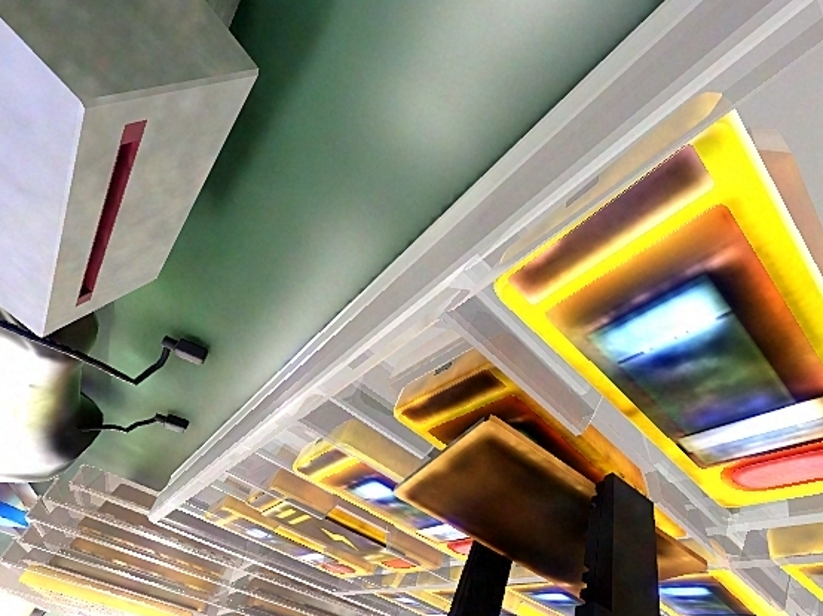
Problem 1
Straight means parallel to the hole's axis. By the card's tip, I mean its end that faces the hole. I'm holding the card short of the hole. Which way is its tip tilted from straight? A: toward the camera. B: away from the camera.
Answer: B
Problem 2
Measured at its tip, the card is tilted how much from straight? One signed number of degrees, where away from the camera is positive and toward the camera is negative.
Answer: +6°
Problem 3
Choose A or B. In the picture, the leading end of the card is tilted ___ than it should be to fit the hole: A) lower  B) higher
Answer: A
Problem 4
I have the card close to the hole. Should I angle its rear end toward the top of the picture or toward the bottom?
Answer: Bottom
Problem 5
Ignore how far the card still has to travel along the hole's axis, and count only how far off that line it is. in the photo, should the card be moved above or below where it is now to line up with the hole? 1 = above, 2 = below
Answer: 2
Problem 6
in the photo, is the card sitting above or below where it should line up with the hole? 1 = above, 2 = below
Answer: 1
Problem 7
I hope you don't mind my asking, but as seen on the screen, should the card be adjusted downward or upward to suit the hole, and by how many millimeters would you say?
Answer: Downward, 17 mm
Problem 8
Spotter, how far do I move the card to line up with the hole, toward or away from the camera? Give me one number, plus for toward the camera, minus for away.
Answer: -2 mm
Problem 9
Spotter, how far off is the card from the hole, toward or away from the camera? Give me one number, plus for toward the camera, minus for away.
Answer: +2 mm
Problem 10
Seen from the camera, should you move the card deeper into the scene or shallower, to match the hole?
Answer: Deeper
